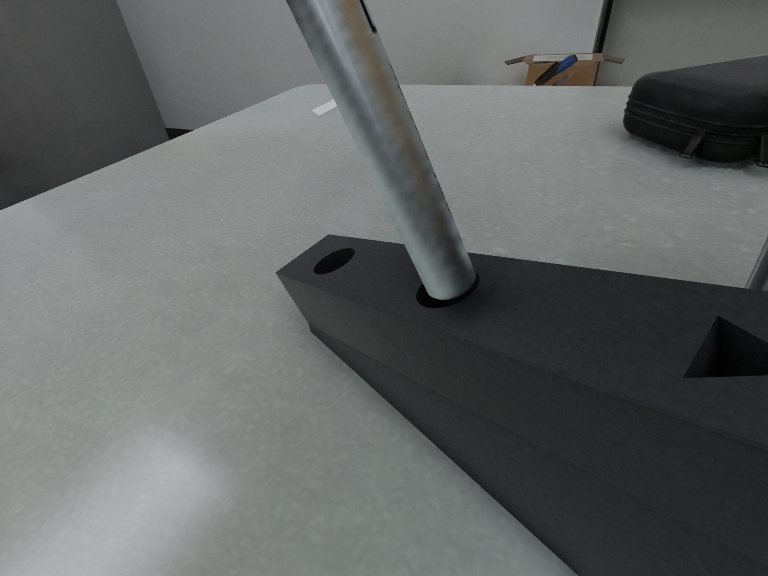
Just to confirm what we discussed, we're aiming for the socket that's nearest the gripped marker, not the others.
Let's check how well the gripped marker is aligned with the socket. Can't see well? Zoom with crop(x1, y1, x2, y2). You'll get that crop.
crop(300, 80, 620, 400)
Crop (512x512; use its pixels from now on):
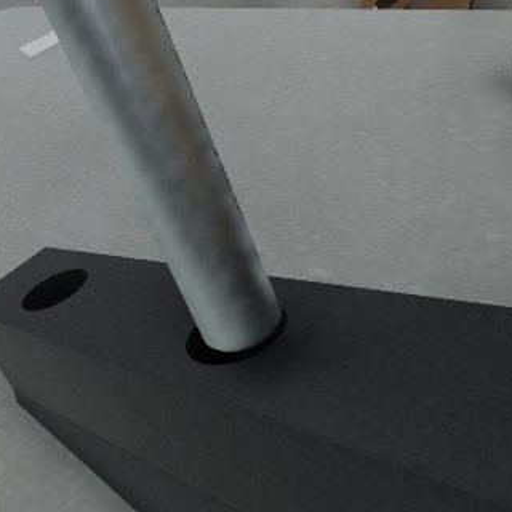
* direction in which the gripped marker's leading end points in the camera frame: [0.43, 0.78, 0.46]
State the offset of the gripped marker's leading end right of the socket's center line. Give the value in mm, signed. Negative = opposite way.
1.2
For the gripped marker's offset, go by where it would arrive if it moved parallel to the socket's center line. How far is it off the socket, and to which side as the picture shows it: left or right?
1.2 mm to the right
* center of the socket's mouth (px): [235, 331]
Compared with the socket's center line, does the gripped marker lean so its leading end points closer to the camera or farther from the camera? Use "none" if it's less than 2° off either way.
none
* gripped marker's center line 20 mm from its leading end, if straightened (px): [191, 196]
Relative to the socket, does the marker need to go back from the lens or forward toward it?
Back from the lens, 8.5 mm.
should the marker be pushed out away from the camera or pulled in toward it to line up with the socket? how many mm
pushed out away from the camera, 8.5 mm
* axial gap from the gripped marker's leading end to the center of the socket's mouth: 4.9 mm
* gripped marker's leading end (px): [244, 329]
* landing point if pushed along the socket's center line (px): [255, 358]
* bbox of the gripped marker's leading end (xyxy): [206, 305, 283, 356]
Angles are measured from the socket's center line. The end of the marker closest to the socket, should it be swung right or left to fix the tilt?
It should be swung left.
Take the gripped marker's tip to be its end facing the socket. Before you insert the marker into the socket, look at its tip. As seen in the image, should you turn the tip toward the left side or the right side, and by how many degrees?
The left side, 2 degrees
